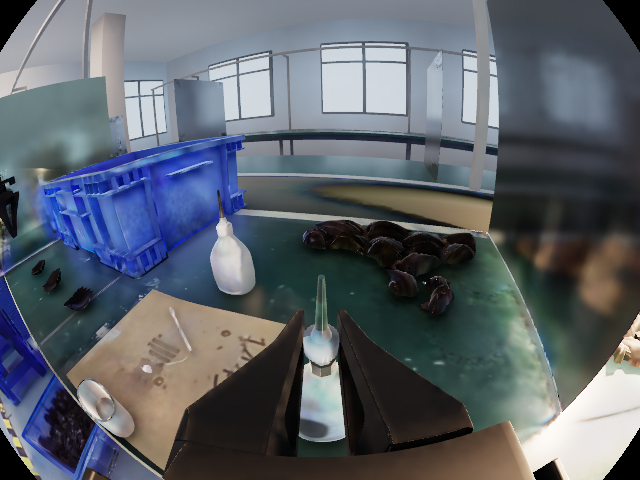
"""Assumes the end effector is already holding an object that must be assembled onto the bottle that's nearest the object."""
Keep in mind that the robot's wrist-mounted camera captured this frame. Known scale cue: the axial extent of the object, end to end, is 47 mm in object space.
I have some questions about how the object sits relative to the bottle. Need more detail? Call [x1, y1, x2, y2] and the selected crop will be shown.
[250, 270, 390, 410]
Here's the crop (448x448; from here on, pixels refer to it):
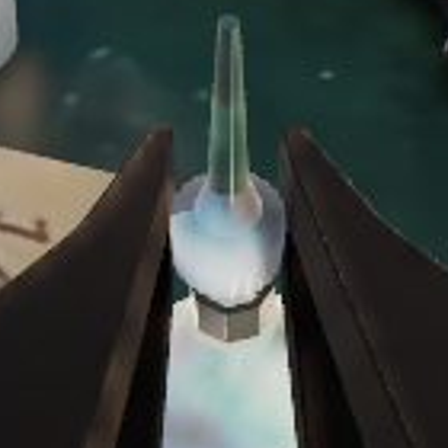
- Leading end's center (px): [227, 250]
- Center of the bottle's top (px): [231, 280]
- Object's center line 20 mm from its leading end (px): [227, 172]
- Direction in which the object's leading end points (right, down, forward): [0.00, 0.81, 0.59]
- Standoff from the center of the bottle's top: 3.1 mm

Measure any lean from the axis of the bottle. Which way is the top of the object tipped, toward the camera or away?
toward

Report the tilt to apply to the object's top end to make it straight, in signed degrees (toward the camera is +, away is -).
-9°

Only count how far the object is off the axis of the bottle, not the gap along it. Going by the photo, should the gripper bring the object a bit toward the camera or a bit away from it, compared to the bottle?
A bit toward the camera, 3.2 mm.

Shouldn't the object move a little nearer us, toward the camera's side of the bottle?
Yes

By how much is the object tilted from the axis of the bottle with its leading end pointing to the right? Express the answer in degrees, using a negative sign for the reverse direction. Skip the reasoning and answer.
-1

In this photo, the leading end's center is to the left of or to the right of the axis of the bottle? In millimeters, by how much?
0.4 mm left
